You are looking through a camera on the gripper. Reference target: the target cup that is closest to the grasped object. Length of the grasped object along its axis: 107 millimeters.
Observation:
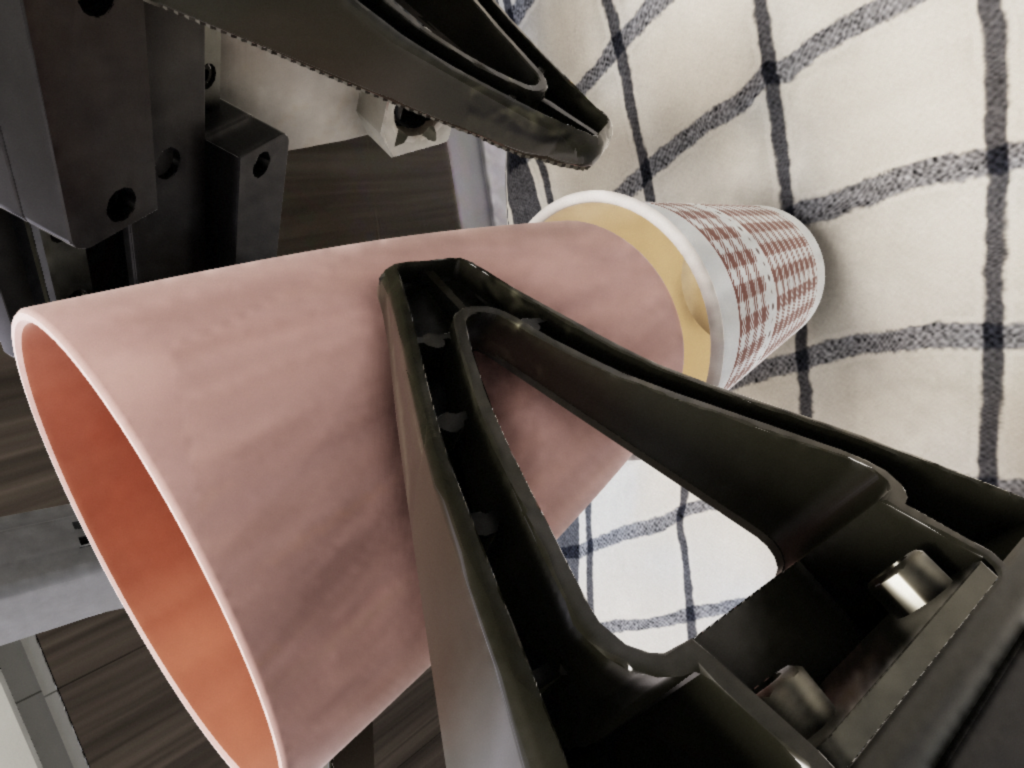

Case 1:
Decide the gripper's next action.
Tilt the grasped object's back end 5 degrees up in the image and 3 degrees away from the camera, pivoting on its leading end. Shift the grasped object 2.7 mm away from the camera. Then push it straight in.

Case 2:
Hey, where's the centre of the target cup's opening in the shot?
x=592, y=333

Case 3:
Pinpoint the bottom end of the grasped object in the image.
x=580, y=335

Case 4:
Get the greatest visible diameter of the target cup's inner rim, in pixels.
256 px

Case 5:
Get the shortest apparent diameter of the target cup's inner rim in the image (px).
196 px

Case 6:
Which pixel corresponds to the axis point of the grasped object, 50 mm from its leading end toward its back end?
x=438, y=409

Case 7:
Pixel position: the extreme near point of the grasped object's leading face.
x=677, y=301

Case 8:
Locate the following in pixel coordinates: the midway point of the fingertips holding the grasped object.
x=380, y=432

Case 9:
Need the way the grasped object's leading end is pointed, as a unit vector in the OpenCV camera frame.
[0.65, -0.35, 0.67]

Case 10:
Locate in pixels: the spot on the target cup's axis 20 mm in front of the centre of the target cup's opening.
x=541, y=351

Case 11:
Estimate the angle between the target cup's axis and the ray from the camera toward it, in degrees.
41 degrees

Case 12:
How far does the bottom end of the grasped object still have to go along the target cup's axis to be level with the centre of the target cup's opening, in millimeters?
7.5 mm

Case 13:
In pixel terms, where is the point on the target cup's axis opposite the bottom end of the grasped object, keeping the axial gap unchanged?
x=574, y=340

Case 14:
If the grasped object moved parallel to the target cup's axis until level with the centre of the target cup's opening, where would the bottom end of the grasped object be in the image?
x=599, y=329
